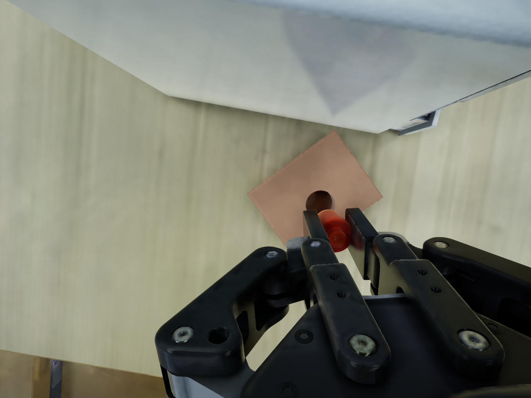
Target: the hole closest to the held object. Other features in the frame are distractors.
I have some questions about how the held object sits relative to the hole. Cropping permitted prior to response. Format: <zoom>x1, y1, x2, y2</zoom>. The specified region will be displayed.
<zoom>260, 160, 360, 260</zoom>
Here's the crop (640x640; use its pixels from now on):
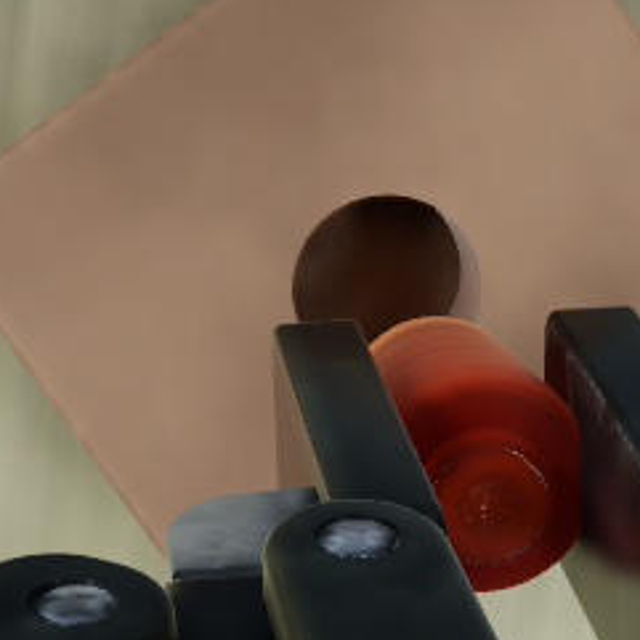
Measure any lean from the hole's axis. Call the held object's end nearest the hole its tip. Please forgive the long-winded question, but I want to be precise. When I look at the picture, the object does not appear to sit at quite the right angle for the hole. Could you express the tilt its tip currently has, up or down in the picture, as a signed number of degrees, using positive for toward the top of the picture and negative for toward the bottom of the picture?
+8.3°
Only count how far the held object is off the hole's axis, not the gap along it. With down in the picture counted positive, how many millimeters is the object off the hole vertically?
7.9 mm
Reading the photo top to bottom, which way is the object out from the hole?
Toward the bottom
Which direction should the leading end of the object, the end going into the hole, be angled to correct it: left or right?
right
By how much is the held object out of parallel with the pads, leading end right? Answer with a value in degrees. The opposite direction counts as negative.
1.0
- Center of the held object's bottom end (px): (432,396)
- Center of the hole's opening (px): (386,288)
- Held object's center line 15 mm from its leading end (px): (462,451)
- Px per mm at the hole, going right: 10.0
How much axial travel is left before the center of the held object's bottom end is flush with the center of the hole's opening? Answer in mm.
Unclear from nearly end-on: probably 10 to 32 mm. A look from the side would settle it.
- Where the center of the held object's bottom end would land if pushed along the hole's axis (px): (412,366)
